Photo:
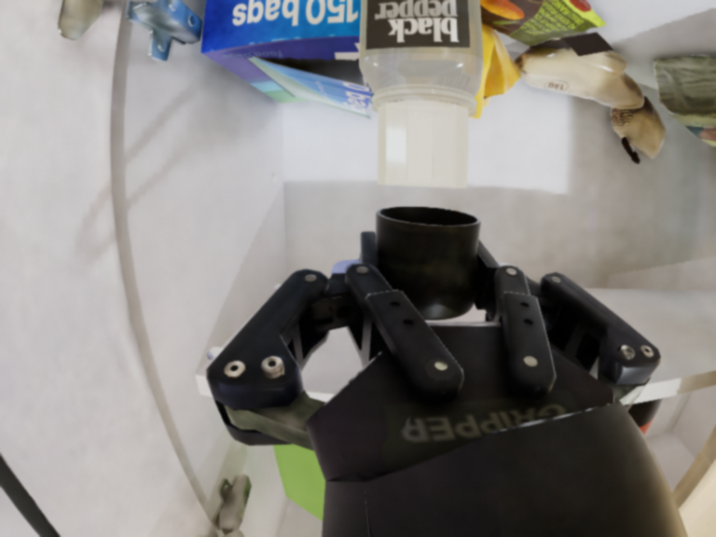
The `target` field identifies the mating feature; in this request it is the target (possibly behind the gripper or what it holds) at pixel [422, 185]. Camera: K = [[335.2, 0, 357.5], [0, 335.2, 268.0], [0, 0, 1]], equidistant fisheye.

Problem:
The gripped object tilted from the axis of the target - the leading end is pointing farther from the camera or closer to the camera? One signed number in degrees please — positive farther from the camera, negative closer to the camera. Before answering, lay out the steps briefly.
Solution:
Leading end at [428, 214]
30 mm back along its center line: [424, 278]
If it were straight, that would be at [425, 279]
The difference has a component of 1.2 px farther from the camera
At about 0.66 px/mm, that's 1.2 / 0.66 = 1.8 mm
Its back end leans asin(1.8 / 30) = 3° that way, so its leading end points closer to the camera
Final answer: -3
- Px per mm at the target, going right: 2.2
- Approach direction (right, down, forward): [0.00, -0.96, -0.28]
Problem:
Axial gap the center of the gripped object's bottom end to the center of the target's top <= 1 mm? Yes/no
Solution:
No
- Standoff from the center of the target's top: 12.4 mm
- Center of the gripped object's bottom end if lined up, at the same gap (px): [421, 211]
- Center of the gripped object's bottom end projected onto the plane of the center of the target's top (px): [429, 186]
